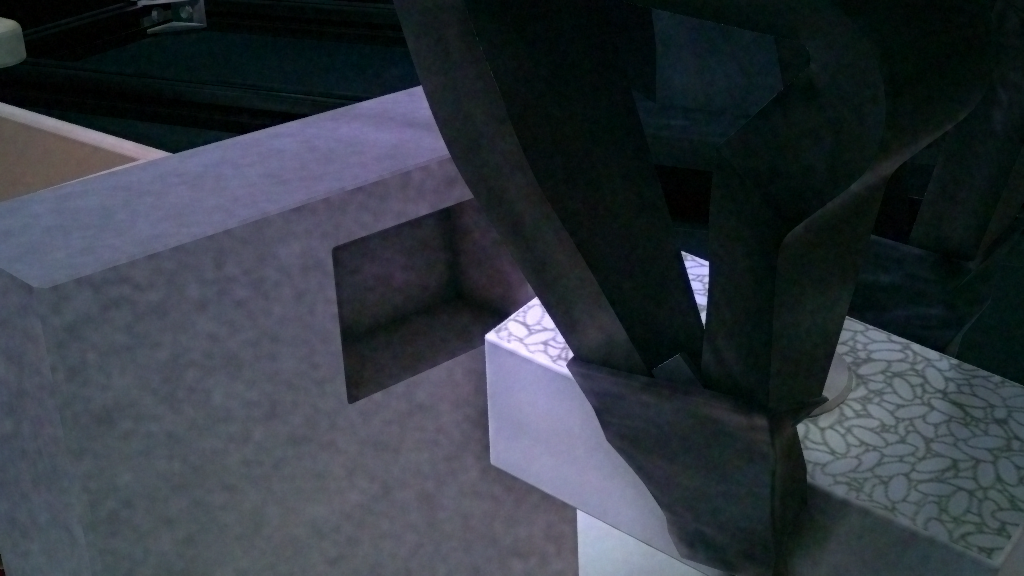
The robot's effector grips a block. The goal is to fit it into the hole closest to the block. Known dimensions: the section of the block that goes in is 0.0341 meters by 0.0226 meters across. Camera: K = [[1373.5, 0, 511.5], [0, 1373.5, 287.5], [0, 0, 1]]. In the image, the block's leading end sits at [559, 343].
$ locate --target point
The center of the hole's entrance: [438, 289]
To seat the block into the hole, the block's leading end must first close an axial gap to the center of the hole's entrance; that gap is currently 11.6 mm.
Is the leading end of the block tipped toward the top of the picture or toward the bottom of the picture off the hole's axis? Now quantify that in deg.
up, 1 deg

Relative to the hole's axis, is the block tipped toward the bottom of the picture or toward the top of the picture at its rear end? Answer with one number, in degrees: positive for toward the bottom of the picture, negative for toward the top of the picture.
1

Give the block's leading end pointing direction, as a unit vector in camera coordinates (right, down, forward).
[-0.79, -0.32, 0.53]

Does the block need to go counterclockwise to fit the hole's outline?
No

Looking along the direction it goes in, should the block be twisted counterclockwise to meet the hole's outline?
No.

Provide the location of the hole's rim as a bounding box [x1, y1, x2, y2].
[331, 179, 529, 405]

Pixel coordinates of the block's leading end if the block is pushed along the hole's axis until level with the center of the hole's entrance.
[504, 321]

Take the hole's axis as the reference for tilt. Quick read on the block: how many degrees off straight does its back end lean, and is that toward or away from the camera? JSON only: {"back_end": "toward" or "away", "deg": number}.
{"back_end": "away", "deg": 11}

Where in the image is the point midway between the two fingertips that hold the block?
[792, 488]

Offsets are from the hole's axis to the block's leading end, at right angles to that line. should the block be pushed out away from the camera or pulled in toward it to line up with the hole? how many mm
pulled in toward the camera, 15.5 mm

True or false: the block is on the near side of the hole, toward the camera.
False

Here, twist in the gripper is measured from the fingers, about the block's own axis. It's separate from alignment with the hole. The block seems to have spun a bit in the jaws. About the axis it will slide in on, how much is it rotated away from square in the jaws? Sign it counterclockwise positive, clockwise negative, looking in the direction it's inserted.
7°

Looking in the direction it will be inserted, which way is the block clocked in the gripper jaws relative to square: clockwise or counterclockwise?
Counterclockwise
